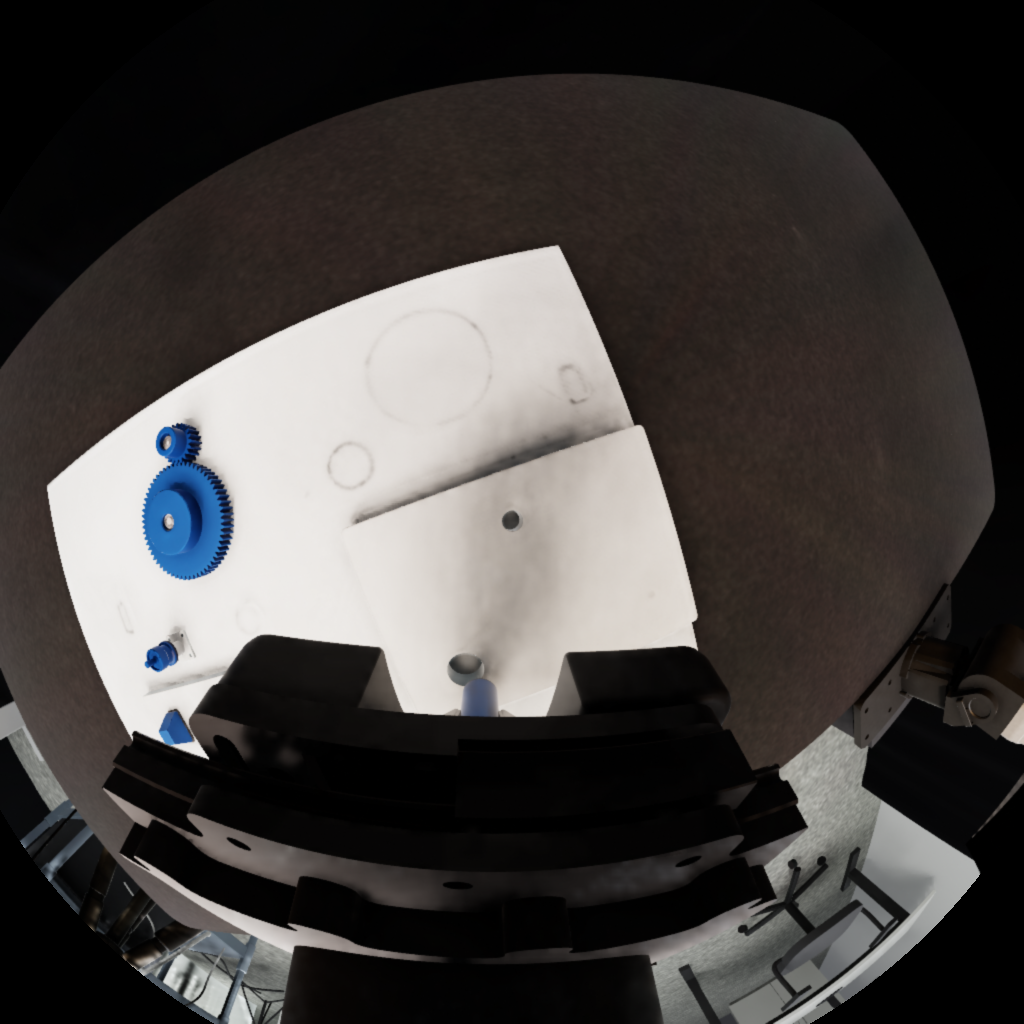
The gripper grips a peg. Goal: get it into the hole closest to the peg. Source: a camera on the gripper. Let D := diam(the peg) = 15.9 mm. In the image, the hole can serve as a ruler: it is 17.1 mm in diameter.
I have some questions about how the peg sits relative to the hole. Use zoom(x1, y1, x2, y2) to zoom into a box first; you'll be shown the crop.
zoom(430, 630, 530, 730)
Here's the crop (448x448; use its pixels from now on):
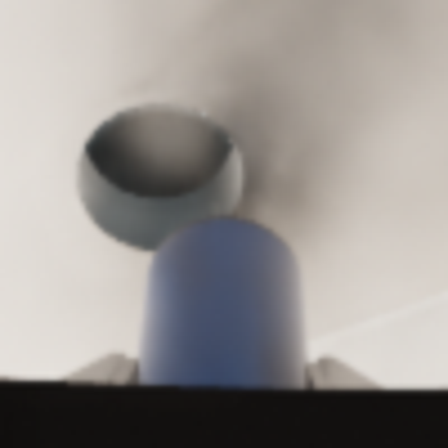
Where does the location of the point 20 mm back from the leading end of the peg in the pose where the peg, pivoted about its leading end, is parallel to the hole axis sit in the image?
(236, 379)
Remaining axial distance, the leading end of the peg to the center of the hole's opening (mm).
9 mm
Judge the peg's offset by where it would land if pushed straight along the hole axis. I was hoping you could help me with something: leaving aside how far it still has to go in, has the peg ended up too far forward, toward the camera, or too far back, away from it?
back
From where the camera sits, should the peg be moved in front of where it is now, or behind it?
in front
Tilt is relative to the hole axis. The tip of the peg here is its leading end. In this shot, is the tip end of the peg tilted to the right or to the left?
It's tilted to the right.
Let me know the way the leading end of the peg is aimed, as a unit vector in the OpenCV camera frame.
[-0.06, 0.00, 1.00]
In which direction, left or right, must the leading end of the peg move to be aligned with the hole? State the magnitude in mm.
Left, 6 mm
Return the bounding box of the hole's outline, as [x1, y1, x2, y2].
[78, 103, 242, 251]
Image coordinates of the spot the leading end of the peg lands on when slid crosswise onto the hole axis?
(161, 215)
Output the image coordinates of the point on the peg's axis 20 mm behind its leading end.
(222, 375)
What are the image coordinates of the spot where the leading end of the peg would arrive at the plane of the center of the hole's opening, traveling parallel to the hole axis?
(220, 245)
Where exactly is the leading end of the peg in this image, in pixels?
(225, 284)
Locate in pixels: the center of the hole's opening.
(160, 178)
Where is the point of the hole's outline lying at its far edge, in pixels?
(166, 251)
